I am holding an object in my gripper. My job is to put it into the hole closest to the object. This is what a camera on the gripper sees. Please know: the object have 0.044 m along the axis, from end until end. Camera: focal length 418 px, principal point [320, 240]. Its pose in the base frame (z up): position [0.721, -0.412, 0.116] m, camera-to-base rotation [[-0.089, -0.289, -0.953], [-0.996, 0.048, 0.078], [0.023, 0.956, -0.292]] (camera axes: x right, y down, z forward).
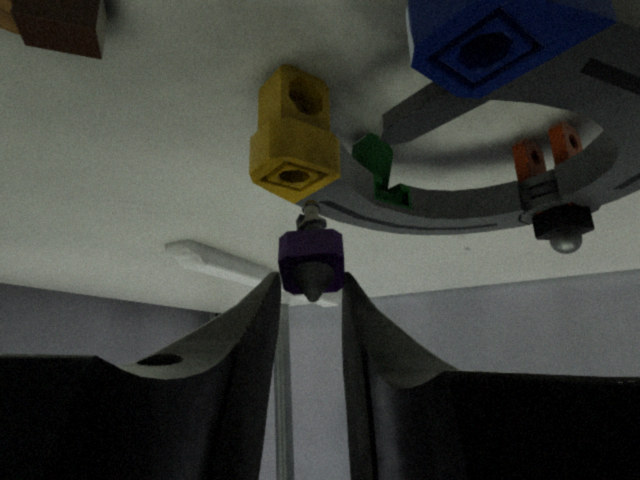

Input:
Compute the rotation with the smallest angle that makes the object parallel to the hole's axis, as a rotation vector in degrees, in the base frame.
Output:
[-3, -25, 0]
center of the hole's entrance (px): [294, 177]
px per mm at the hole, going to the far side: 1.1
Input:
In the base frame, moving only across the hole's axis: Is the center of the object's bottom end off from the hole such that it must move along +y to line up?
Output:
yes
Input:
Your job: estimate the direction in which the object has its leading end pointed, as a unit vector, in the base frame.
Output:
[-0.43, 0.05, -0.90]
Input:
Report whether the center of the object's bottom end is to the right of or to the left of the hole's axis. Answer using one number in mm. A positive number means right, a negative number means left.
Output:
6
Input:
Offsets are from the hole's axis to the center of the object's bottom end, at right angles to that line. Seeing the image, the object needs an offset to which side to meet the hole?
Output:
The left
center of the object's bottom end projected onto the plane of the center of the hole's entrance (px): [310, 177]
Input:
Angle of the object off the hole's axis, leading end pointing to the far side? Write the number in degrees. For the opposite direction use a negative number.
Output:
25
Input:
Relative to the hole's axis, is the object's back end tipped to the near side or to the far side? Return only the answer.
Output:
near side
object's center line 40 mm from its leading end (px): [313, 290]
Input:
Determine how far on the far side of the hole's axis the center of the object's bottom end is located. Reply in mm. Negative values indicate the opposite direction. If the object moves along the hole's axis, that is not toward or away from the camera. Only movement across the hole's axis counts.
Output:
-1
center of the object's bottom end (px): [311, 204]
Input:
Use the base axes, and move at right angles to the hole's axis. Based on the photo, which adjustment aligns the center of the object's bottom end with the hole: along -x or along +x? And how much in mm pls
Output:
0 mm
